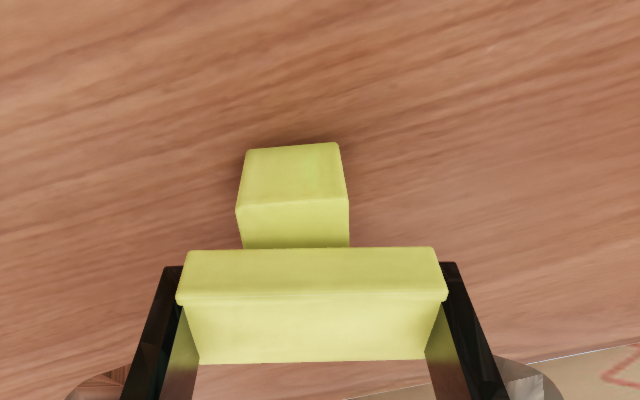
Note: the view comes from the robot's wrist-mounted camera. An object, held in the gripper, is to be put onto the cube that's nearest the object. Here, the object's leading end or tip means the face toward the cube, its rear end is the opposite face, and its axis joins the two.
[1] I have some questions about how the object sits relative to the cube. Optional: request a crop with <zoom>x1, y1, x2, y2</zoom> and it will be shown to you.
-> <zoom>210, 20, 590, 400</zoom>
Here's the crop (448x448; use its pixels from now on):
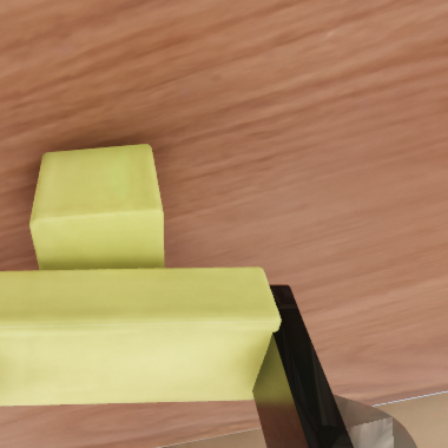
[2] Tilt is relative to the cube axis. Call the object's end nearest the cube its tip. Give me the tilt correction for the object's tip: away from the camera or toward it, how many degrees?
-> Away from the camera, 4°
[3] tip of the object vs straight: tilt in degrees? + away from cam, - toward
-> -4°
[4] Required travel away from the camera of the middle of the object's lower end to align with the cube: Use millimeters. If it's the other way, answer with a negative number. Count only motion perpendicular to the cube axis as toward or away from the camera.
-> -7.7
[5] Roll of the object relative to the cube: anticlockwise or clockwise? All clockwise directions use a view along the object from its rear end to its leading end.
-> Clockwise
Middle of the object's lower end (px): (119, 310)
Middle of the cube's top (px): (102, 266)
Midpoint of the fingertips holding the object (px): (119, 297)
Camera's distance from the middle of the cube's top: 11.1 cm
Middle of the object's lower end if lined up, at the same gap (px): (101, 286)
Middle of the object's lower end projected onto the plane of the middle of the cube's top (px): (119, 290)
